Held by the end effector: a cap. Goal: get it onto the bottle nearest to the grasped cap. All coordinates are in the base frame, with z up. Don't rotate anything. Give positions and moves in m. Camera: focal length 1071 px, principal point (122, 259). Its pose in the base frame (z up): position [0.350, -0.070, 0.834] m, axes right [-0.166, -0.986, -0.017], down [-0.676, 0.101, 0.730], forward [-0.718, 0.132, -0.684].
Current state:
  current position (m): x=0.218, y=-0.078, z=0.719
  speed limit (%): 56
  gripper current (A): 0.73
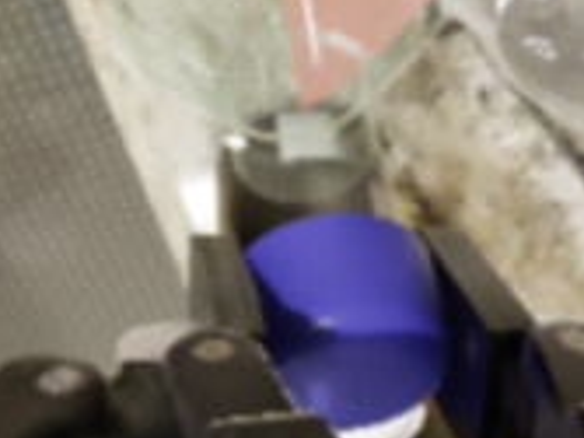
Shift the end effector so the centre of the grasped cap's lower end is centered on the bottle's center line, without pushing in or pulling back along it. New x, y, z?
x=0.216, y=-0.078, z=0.719
